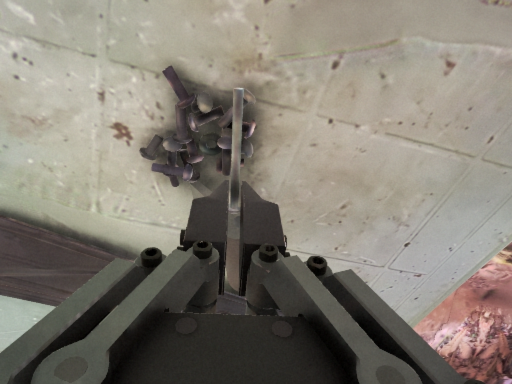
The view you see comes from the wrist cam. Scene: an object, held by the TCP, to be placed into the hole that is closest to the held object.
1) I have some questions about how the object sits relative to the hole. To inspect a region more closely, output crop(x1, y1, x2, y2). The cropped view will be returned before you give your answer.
crop(180, 130, 290, 240)
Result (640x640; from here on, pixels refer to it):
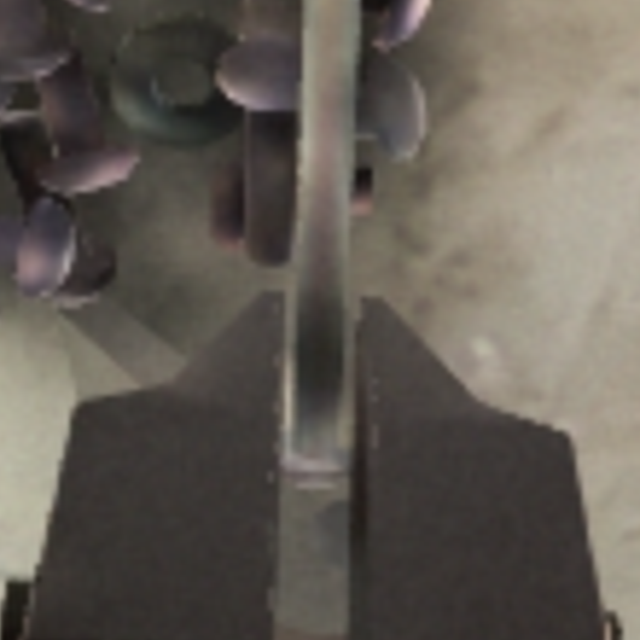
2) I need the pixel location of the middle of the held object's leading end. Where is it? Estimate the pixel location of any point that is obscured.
(312, 473)
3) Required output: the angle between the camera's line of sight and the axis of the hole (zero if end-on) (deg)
44.7
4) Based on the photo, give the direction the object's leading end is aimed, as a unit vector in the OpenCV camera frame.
[-0.06, 0.78, 0.63]
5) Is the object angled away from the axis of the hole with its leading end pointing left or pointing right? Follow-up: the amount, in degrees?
7.7° left
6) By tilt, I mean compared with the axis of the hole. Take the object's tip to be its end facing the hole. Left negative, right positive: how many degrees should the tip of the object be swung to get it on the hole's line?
7.7°
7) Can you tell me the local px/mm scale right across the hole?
12.4
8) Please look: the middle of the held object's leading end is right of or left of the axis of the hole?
left
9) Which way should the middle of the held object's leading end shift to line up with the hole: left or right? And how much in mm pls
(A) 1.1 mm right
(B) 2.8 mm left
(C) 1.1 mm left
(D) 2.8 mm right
D
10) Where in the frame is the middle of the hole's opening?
(356, 533)
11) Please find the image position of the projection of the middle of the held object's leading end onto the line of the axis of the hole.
(347, 469)
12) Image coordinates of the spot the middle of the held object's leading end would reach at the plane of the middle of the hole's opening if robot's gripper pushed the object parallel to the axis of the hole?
(322, 537)
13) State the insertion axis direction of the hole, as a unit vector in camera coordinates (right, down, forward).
[0.06, 0.75, 0.66]
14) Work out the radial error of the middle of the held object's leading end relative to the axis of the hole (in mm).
2.8
